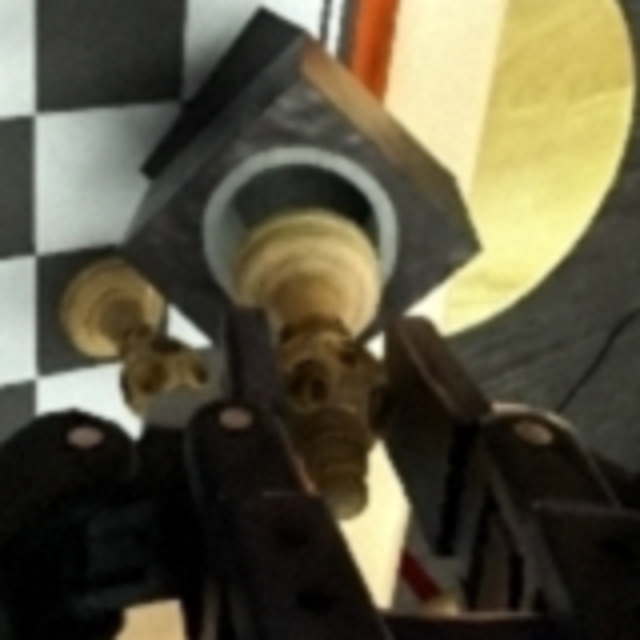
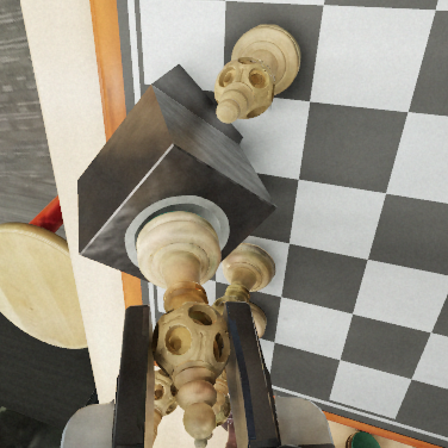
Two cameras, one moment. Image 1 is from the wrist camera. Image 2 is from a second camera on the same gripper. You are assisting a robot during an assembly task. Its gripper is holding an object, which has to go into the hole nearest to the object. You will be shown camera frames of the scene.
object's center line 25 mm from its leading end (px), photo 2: (182, 293)
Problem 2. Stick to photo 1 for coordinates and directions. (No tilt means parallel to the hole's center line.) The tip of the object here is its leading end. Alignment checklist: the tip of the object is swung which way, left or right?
left
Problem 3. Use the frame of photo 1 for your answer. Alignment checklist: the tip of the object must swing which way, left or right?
right
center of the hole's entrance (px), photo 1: (299, 239)
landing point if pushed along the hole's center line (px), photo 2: (174, 230)
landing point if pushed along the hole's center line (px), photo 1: (304, 257)
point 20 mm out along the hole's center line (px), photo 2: (189, 277)
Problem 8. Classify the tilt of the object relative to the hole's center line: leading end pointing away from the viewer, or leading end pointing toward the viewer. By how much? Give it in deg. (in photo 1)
5 deg toward
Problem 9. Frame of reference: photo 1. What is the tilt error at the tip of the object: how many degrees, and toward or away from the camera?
5° toward the camera
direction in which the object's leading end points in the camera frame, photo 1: [0.04, -0.41, 0.91]
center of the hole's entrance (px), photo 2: (178, 238)
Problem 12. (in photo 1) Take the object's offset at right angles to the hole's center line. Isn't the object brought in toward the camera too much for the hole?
No
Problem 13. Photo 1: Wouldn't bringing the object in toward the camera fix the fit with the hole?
Yes
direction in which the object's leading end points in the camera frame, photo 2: [-0.09, -0.53, 0.84]
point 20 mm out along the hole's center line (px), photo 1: (296, 277)
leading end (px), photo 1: (303, 269)
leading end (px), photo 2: (177, 242)
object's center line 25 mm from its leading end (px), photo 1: (316, 335)
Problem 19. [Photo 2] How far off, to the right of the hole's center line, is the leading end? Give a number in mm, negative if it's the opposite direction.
-0.6
